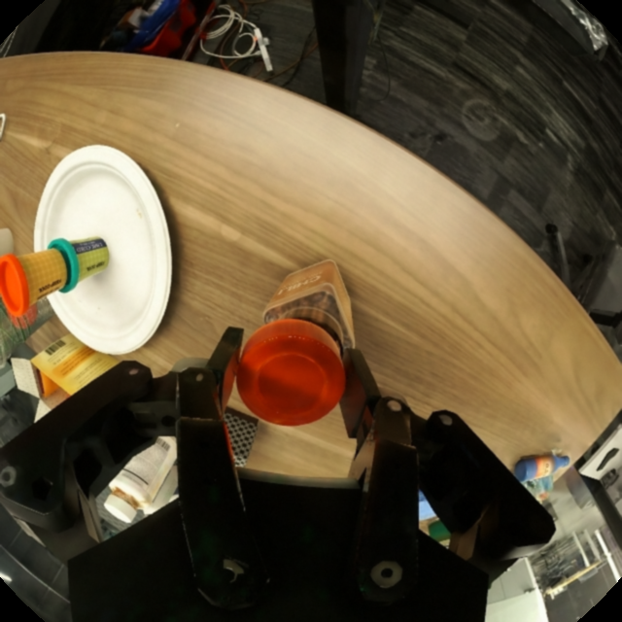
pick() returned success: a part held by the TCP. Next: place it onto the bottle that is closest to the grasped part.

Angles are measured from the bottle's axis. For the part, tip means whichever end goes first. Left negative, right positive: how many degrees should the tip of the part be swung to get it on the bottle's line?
8°
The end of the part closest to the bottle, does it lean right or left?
It leans left.
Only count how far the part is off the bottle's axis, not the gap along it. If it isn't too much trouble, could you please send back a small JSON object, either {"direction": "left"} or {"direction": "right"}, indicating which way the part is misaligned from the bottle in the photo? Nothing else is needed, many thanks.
{"direction": "left"}
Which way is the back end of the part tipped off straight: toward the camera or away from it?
The back end is tipped toward the camera.
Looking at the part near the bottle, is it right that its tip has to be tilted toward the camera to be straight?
Yes
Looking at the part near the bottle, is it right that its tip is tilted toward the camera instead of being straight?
No
